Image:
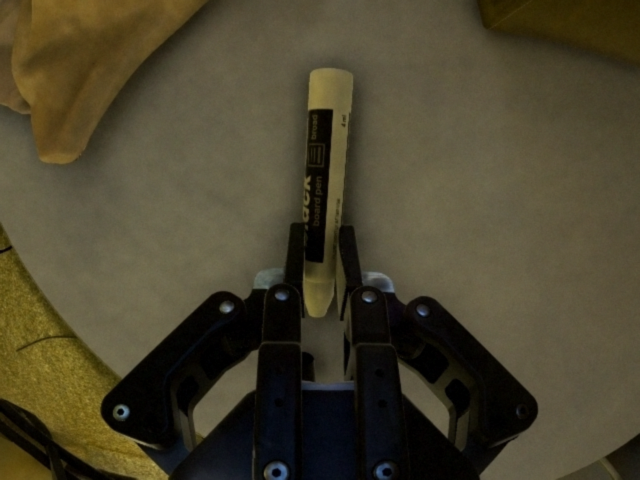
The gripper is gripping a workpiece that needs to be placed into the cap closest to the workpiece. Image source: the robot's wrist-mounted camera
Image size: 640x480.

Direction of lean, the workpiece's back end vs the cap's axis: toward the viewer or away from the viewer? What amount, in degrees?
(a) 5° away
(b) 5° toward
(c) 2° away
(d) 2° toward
d

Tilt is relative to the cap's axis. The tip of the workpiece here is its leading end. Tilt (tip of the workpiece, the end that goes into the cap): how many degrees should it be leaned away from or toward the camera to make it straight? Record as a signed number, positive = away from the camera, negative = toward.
-2°
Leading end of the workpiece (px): (316, 313)
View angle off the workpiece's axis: 63°
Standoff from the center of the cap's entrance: 25.4 mm
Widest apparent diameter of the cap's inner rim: 28 px
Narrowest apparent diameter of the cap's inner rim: 15 px
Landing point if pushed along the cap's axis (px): (315, 357)

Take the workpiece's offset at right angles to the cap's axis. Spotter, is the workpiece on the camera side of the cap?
No

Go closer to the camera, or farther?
Closer.
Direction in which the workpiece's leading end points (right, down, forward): [-0.06, 0.97, 0.24]

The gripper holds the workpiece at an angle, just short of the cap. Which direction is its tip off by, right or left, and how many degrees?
Left, 2 degrees

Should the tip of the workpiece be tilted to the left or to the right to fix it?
The tip should be tilted to the right.
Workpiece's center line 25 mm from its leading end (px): (319, 264)
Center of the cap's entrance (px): (299, 359)
